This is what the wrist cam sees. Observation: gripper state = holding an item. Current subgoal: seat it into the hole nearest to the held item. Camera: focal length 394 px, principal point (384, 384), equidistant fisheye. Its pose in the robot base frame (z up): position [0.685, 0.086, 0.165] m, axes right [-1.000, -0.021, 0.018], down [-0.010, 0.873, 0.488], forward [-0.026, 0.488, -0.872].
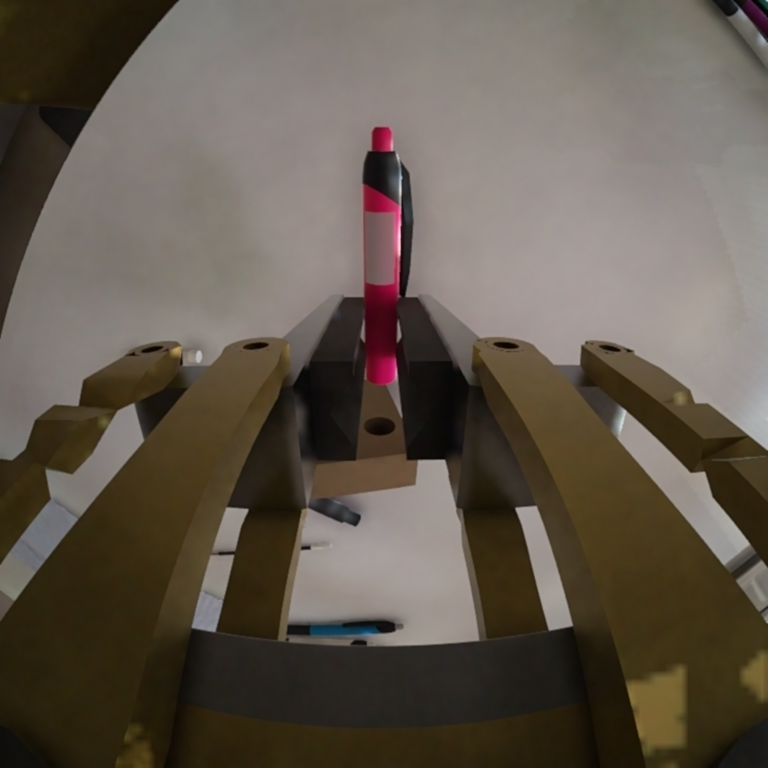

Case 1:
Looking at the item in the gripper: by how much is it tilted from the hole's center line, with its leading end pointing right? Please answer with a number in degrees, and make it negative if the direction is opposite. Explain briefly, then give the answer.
Leading end at (380, 375)
50 mm back along its center line: (381, 238)
If it were straight, that would be at (383, 234)
The difference has a component of 2.4 px left
At about 3.28 px/mm, that's 2.4 / 3.28 = 0.7 mm
Its tail end leans asin(0.7 / 50) = 1° that way, so its leading end points right
Final answer: 1

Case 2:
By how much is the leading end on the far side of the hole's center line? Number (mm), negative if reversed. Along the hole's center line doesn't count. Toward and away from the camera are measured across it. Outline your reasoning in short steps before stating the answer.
Leading end at (380, 375), hole at (379, 426)
Gap along the axis ≈ 22.3 mm
Pushed straight in, it lands at (379, 426)
Its miss has a component of 0.4 px toward the camera
Scale that way ≈ 1.49 px/mm
Offset = 0.4 / 1.49 = 0.3 mm
Final answer: -0.3

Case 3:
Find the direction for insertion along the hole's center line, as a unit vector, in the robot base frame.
[0.00, 1.00, 0.00]

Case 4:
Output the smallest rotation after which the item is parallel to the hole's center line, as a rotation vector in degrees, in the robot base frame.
[7, 0, -1]

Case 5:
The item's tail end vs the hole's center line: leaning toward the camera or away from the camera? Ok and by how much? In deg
7° toward

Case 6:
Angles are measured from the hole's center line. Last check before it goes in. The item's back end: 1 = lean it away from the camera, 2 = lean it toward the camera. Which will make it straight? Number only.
1

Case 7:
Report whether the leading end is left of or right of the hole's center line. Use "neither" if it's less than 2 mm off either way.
neither

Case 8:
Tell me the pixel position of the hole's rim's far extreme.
(379, 417)

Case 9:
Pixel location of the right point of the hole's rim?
(395, 426)

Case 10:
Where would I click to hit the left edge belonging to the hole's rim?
(363, 425)

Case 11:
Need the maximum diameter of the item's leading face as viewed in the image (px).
31

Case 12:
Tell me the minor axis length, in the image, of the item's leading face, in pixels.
17

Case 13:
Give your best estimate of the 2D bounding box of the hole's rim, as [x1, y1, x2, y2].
[363, 417, 395, 435]

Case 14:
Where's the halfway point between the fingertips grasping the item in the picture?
(380, 327)

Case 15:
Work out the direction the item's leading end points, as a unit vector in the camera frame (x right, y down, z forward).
[-0.01, 0.81, 0.59]
